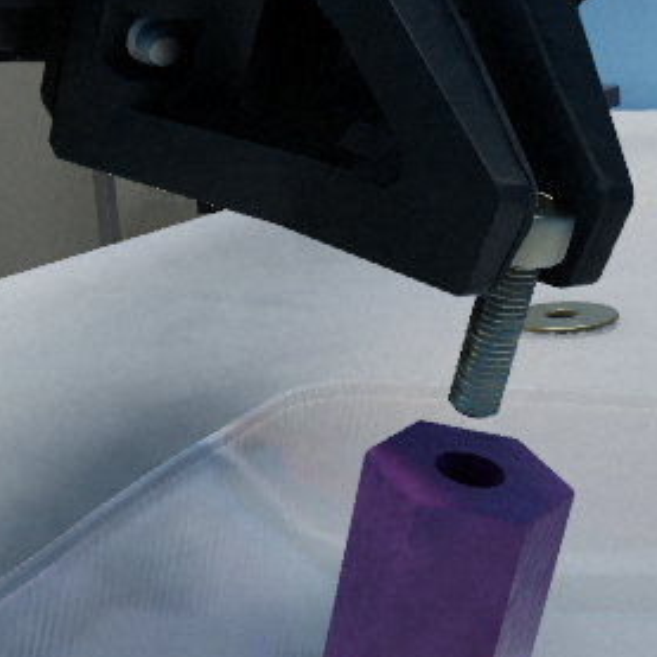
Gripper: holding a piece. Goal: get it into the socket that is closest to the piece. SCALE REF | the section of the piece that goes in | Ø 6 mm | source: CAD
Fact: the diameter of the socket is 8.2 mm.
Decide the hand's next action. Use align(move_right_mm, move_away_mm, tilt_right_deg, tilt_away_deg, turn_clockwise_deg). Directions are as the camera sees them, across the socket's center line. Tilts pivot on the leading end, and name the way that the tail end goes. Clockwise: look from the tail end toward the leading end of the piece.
align(1.4, -1.4, -2, 4, 0)

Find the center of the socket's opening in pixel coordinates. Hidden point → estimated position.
(470, 469)

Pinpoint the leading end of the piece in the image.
(472, 407)

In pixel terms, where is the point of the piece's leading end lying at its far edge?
(475, 395)

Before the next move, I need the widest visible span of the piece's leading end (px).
53 px

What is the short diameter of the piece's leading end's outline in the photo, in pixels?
26 px

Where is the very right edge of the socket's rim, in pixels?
(505, 478)

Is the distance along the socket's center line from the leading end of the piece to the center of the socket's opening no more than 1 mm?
No

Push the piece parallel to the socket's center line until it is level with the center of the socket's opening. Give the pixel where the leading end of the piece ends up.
(459, 461)
